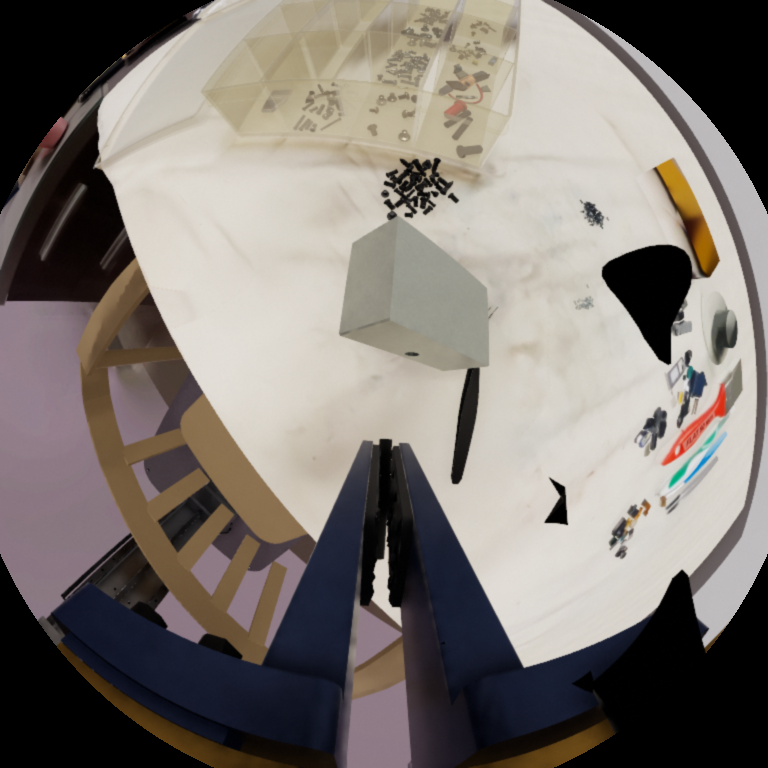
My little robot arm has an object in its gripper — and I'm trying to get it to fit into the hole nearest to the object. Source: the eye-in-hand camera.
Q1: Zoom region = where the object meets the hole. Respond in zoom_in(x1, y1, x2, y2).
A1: zoom_in(270, 300, 500, 530)
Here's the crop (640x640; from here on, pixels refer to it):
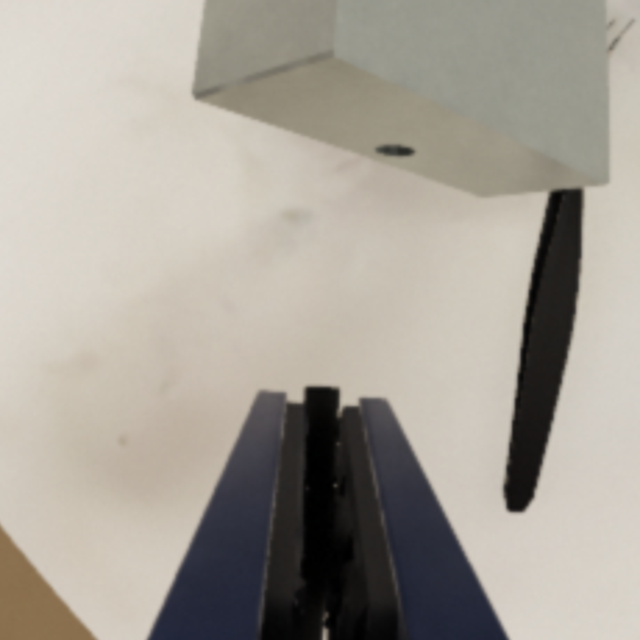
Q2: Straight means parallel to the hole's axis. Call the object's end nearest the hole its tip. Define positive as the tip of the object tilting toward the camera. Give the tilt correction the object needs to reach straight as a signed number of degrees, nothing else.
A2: 5
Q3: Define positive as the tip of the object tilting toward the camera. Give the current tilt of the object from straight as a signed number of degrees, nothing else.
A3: -5
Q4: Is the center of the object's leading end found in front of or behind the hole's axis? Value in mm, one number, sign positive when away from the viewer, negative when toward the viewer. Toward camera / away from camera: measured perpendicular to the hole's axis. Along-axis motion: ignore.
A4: -3
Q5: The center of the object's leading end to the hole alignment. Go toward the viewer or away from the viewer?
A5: Away
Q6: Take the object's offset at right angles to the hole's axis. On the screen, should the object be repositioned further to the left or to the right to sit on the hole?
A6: It should be repositioned further to the right.
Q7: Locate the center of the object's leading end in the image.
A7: (322, 387)
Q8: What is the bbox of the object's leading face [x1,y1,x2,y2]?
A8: [304, 385, 340, 389]
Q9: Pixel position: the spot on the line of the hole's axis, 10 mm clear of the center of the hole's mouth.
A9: (390, 220)
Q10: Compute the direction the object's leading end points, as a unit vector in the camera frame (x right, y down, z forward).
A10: [0.07, -0.97, 0.25]
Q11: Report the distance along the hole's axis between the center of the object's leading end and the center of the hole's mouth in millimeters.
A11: 33 mm
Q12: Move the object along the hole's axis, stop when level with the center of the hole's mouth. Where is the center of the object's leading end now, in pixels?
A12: (342, 140)
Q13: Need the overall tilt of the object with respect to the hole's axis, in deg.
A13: 6°
